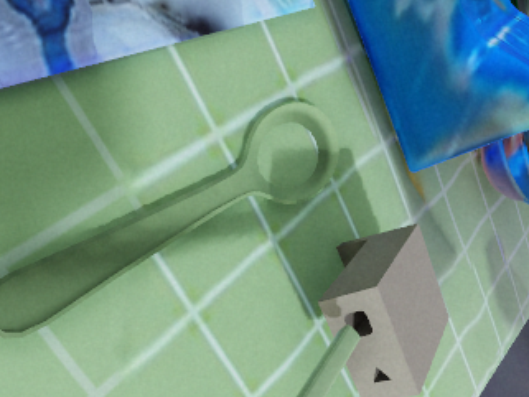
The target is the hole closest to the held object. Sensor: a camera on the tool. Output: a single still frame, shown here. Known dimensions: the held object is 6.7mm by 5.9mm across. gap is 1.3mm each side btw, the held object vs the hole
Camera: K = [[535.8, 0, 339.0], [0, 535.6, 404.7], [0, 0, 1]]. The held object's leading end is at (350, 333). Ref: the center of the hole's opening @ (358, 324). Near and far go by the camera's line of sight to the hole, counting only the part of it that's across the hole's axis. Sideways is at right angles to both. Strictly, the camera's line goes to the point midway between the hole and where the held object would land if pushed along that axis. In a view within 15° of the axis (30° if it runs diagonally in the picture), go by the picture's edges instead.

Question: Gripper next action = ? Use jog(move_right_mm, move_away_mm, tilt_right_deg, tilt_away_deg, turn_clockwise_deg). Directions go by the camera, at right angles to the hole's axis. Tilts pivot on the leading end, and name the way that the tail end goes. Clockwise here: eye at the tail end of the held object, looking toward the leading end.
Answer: jog(0.6, 0.3, -1, 0, 21)
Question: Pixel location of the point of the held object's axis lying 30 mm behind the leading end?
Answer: (318, 384)
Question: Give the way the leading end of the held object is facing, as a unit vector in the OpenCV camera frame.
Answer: [0.31, -0.58, 0.75]
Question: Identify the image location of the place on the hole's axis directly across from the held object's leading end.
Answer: (351, 335)
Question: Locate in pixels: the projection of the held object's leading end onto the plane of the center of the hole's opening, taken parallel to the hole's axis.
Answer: (357, 322)
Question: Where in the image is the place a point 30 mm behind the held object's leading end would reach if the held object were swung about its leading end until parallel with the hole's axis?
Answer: (317, 384)
